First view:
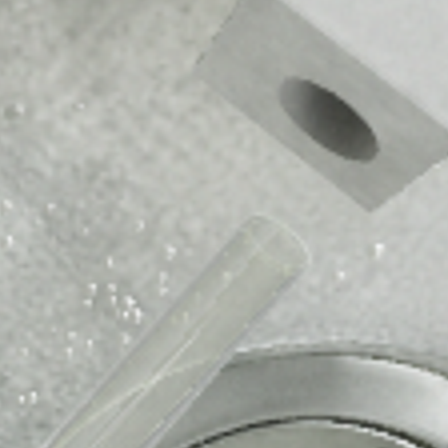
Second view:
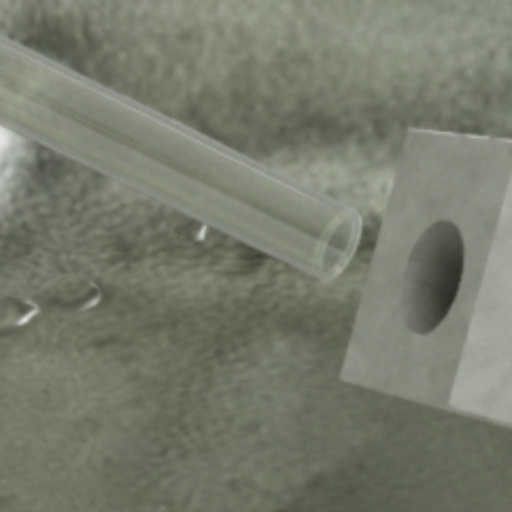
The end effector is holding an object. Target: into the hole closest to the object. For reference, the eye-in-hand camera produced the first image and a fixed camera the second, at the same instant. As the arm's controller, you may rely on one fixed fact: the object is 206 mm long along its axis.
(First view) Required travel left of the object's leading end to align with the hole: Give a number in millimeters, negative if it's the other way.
5.0
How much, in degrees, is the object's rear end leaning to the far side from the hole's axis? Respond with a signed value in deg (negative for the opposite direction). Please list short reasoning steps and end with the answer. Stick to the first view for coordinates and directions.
If it were straight, the object would be seen about 71° from end-on
It's seen about 62° from end-on
Its rear end leans 71 - 62 = 9° to the near side, so its leading end points to the far side
=> -9
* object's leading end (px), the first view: [278, 242]
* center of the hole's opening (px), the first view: [327, 120]
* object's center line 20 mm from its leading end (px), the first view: [180, 351]
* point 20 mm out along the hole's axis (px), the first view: [230, 236]
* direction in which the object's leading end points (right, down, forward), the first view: [0.67, -0.69, 0.26]
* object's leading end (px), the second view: [340, 246]
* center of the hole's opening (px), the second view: [432, 277]
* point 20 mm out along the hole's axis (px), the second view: [301, 237]
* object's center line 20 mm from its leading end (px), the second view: [210, 182]
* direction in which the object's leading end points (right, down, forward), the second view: [0.80, 0.40, 0.44]
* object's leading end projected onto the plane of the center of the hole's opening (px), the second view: [450, 279]
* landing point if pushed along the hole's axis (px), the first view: [358, 144]
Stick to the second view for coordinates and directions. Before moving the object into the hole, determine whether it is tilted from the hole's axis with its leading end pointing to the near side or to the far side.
near side
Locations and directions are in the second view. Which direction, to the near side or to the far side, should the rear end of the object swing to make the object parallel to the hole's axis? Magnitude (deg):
3° to the near side
